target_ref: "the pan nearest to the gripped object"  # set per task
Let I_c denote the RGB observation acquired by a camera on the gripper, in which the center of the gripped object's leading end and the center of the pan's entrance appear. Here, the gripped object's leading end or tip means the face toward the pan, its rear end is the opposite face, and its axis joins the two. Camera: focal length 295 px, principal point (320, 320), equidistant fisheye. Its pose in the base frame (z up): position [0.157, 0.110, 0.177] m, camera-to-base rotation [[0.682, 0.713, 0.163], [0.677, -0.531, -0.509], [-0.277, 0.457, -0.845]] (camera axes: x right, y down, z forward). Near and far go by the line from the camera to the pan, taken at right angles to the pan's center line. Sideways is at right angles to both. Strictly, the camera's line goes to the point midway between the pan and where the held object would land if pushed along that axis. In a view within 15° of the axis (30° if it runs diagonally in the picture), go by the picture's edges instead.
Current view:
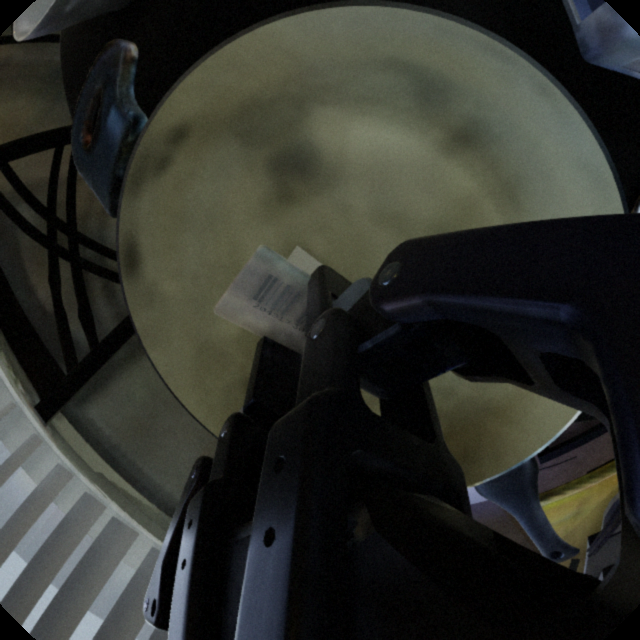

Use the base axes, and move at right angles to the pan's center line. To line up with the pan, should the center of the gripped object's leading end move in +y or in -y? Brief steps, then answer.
Move right ≈ 8.4 mm, along [0.92, 0.38, 0.00]
Move away from the camera ≈ 10.1 mm, along [0.38, -0.92, 0.00]
y: 8.4 × 0.38 + 10.1 × -0.92 = -6.1 mm
So: -y

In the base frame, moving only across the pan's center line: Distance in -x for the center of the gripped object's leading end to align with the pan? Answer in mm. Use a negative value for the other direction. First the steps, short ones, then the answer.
Move right ≈ 8.4 mm, along [0.92, 0.38, 0.00]
Move away from the camera ≈ 10.1 mm, along [0.38, -0.92, 0.00]
x: 8.4 × 0.92 + 10.1 × 0.38 = 11.6 mm
So: -11.6

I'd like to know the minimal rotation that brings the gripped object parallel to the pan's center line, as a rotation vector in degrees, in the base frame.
[10, -22, 0]

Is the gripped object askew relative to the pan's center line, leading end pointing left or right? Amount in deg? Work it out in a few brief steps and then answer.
Leading end at (319, 324)
10 mm back along its center line: (322, 342)
If it were straight, that would be at (311, 338)
The difference has a component of 11.8 px right
At about 2.94 px/mm, that's 11.8 / 2.94 = 4.0 mm
Its rear end leans asin(4.0 / 10) = 24° that way, so its leading end points left
So: Left, 24°

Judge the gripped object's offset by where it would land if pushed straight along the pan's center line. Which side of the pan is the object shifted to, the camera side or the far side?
The camera side, 10.1 mm.

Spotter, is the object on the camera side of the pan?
Yes

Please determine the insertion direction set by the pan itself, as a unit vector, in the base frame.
[0.00, 0.00, -1.00]

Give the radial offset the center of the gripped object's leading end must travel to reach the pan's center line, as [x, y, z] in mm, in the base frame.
[11.6, -6.1, 0.0]
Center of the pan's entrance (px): (337, 335)
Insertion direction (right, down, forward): [0.28, -0.46, 0.85]
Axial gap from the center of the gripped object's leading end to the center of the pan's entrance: 14.1 mm
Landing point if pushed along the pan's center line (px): (329, 308)
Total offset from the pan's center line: 13.2 mm
